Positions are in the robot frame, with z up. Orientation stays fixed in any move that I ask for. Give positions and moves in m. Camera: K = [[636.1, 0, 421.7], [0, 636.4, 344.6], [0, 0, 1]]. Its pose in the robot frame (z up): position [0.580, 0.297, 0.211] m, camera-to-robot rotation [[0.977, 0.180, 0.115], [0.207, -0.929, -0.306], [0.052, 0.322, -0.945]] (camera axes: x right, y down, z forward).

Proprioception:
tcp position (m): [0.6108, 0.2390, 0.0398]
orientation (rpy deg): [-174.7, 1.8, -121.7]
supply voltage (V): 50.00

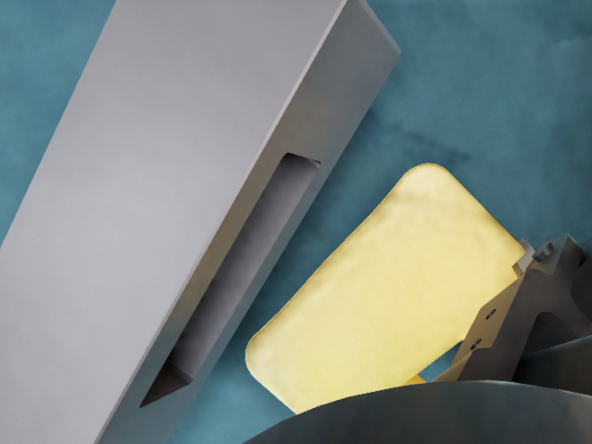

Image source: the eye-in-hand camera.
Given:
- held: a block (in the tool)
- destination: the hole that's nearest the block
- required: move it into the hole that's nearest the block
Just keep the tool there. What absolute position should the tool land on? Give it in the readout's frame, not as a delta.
[0.6108, 0.2390, 0.0398]
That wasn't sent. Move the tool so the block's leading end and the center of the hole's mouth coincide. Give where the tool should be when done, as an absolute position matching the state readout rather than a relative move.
[0.5881, 0.2282, 0.0477]
